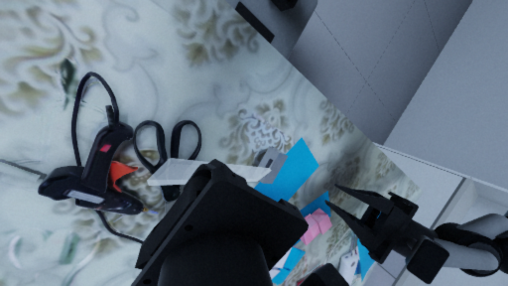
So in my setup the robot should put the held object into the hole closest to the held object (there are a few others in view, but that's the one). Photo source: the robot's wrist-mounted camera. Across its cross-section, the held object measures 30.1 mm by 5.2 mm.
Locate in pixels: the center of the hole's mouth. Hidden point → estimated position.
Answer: (266, 167)
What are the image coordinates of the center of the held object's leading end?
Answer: (263, 174)
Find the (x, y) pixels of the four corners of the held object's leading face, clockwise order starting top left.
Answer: (255, 178), (269, 167), (271, 170), (257, 181)
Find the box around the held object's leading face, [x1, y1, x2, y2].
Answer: [255, 167, 271, 181]
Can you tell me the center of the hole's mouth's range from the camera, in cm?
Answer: 32.4 cm
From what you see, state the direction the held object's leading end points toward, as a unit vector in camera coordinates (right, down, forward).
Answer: [0.46, 0.15, 0.87]
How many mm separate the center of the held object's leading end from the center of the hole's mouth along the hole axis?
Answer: Can't tell exactly at this size: about 0 to 10 mm. A closer look would help.
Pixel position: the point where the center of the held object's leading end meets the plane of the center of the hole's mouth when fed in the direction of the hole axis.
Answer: (264, 174)
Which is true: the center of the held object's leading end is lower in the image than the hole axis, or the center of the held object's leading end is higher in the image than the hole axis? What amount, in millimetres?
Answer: 11.9 mm lower
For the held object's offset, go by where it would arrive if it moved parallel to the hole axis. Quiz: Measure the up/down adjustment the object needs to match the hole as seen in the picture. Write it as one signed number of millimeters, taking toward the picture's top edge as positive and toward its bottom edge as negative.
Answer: +11.9 mm
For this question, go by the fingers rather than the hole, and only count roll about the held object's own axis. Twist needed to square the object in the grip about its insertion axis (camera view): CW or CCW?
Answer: CCW
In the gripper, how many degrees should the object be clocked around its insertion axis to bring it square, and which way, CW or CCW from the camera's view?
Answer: 13° CCW
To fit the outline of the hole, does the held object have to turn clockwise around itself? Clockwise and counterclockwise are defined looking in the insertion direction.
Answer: no
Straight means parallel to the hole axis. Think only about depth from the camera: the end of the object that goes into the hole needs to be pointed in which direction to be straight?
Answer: Toward the camera
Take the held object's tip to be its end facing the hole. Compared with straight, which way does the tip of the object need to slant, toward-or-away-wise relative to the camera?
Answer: Toward the camera
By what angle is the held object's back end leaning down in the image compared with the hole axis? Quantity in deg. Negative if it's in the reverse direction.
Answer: 3
